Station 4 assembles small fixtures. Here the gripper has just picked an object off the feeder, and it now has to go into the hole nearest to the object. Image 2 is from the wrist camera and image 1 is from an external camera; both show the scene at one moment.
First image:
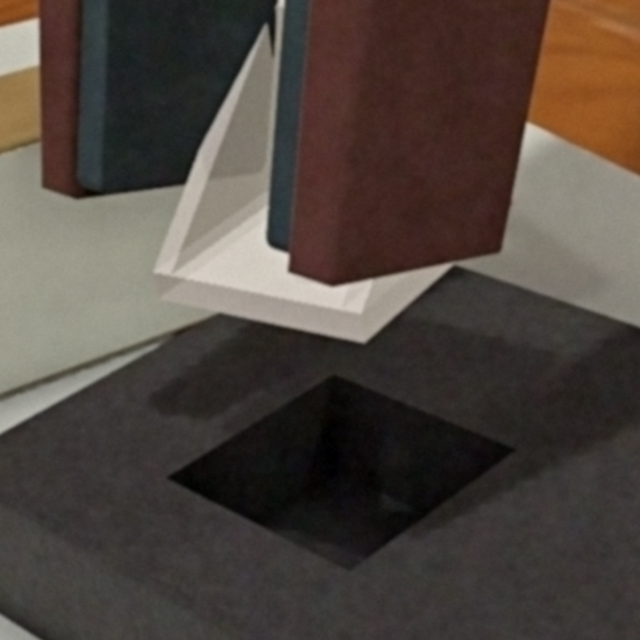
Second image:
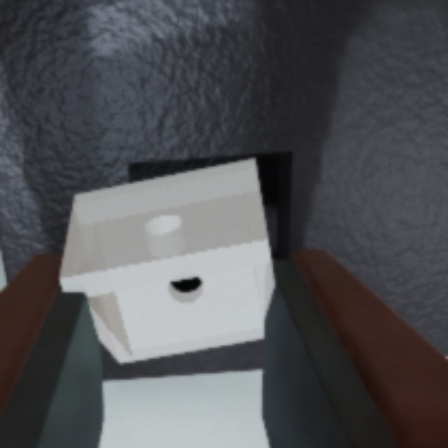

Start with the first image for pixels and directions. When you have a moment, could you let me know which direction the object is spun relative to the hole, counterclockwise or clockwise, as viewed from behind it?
Counterclockwise

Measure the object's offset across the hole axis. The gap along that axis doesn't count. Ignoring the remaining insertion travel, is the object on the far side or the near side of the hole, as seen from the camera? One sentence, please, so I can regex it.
It is on the far side.

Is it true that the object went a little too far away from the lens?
Yes

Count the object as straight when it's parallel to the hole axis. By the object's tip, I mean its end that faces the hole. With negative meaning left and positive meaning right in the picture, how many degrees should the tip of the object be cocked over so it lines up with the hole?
-4°
